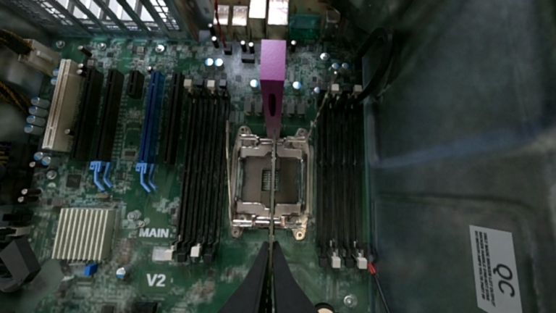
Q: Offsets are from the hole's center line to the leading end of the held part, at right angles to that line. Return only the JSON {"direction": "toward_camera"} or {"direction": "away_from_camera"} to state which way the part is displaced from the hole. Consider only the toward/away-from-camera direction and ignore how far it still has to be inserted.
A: {"direction": "away_from_camera"}
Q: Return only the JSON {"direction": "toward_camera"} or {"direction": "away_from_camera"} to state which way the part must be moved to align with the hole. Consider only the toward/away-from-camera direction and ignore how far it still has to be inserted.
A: {"direction": "toward_camera"}
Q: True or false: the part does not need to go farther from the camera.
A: True
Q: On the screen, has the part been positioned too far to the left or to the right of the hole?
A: It has been positioned too far to the right.
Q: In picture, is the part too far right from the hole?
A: Yes
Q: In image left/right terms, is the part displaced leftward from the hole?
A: No
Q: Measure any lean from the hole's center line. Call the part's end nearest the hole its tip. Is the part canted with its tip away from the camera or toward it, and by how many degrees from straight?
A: Tip away from the camera, 10°
